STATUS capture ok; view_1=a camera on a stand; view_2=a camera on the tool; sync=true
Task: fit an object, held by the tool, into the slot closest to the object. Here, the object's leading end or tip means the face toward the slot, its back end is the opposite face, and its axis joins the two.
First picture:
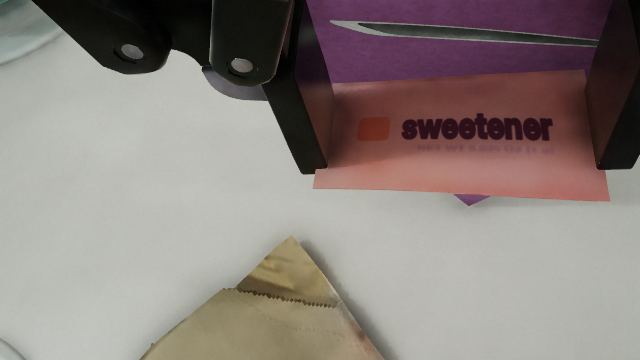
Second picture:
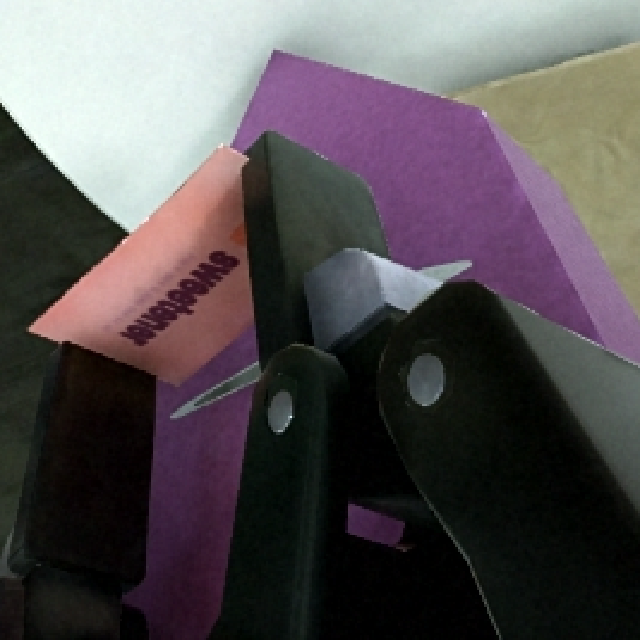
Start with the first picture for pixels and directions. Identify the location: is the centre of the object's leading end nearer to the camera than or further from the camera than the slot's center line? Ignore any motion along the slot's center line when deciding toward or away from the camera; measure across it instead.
nearer
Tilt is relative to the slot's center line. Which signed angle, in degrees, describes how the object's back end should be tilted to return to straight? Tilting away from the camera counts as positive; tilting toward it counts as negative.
+4°
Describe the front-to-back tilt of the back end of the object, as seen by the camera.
Leaning toward the camera
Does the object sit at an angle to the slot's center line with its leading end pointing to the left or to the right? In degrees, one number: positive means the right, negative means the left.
-9
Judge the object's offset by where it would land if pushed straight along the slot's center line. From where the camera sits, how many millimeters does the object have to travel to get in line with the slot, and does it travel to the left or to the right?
4 mm, to the right
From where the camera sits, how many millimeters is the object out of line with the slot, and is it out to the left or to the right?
4 mm, to the left
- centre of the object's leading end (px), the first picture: (453, 74)
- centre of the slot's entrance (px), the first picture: (477, 33)
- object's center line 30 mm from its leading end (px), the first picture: (454, 180)
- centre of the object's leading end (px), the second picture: (265, 315)
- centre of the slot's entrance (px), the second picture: (301, 348)
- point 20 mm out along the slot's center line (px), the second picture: (231, 302)
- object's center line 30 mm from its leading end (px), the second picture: (129, 256)
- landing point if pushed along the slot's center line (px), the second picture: (318, 350)
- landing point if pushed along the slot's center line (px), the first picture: (461, 27)
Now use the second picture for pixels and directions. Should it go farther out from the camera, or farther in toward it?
Farther out from the camera, 4 mm.
